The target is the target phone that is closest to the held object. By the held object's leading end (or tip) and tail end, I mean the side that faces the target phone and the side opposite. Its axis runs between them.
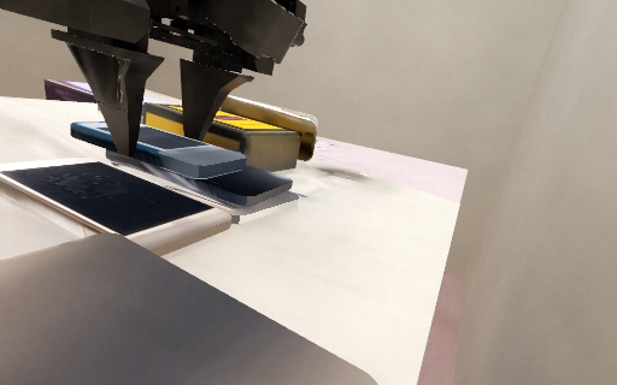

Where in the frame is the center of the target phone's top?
[202, 163]

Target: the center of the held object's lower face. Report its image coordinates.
[159, 152]

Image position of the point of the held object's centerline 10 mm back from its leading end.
[160, 140]

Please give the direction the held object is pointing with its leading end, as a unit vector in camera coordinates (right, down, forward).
[-0.20, 0.94, 0.28]

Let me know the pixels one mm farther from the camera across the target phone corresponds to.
0.3

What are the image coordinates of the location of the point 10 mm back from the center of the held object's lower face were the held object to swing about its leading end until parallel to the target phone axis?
[160, 140]

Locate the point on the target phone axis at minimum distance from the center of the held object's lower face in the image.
[203, 156]

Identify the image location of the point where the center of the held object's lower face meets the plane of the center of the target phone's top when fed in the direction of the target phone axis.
[159, 160]

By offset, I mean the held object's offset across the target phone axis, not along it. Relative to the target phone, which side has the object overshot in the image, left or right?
Left

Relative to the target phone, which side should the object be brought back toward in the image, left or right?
Right

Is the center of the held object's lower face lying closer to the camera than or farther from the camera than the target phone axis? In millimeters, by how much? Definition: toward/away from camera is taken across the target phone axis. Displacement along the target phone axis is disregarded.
Hard to tell from this view: probably between 14.0 mm closer and 3.0 mm farther. A closer look or another angle would help.

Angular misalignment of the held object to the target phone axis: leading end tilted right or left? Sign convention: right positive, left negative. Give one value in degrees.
-1

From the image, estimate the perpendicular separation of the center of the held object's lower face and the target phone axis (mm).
33.0 mm
